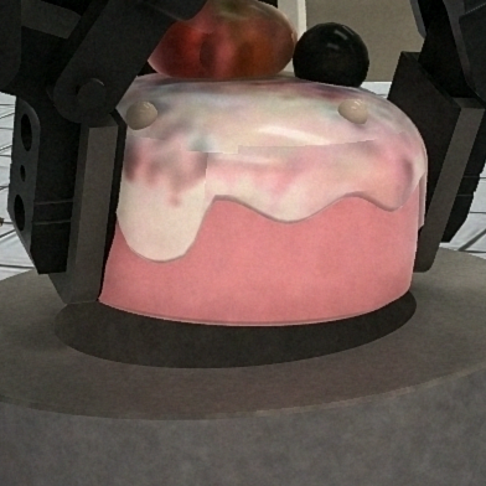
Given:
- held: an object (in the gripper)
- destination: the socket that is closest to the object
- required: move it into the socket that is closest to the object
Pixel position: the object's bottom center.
x=238, y=285
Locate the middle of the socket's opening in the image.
x=234, y=310
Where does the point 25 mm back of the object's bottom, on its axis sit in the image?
x=242, y=152
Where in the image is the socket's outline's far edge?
x=232, y=263
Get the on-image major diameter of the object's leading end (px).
335
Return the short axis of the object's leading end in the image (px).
84
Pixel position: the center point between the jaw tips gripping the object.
x=236, y=258
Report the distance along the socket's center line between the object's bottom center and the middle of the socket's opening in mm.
6.4 mm
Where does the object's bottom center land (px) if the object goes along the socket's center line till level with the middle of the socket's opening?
x=240, y=317
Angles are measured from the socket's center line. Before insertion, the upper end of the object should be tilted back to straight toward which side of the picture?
Left
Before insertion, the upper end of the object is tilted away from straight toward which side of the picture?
Right
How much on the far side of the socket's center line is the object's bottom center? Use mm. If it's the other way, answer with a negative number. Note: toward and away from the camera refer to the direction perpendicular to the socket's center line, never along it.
-4.9
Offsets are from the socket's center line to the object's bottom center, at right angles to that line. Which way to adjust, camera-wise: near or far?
Far.
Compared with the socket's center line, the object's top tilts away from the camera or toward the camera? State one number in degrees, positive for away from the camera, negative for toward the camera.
1
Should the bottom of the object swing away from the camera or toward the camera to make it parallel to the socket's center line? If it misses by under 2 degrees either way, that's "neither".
neither
